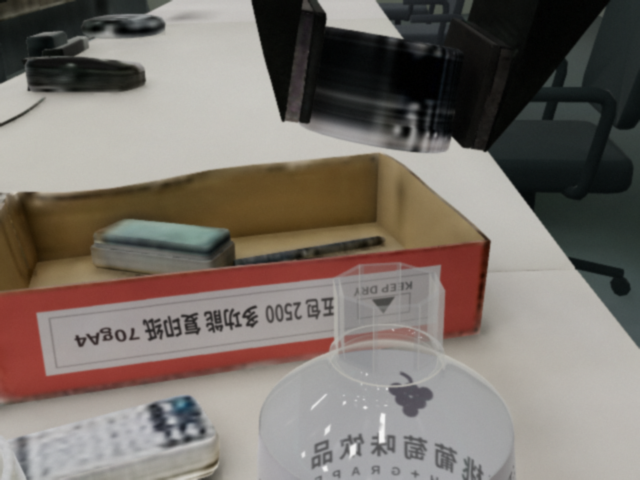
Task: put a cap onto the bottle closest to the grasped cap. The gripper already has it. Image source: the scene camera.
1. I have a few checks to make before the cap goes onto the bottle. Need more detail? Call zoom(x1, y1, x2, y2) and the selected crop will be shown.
zoom(160, 0, 550, 390)
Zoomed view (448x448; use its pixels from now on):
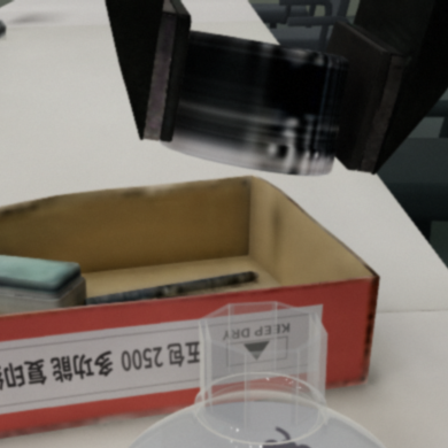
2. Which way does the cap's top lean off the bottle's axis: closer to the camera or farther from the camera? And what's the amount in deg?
Farther, 8°
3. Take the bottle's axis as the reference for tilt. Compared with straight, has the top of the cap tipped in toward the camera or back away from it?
It has tipped 8 degrees back away from the camera.
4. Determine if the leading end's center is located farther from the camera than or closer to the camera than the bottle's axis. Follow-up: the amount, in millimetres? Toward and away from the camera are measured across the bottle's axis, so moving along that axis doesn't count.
Closer, 4.7 mm
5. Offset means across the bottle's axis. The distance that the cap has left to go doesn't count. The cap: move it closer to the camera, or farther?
Farther
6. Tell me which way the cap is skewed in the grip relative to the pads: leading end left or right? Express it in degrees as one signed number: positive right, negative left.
-1
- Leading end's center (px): (245, 157)
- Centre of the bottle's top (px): (262, 325)
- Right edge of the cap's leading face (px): (331, 172)
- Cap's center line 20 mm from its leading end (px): (266, 44)
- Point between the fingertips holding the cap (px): (244, 133)
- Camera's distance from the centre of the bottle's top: 17.5 cm
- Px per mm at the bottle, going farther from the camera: 2.1
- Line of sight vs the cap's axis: 83°
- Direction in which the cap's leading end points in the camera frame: [-0.17, 0.95, 0.26]
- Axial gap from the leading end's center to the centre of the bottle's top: 36.1 mm
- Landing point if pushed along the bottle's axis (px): (243, 335)
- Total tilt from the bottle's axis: 13°
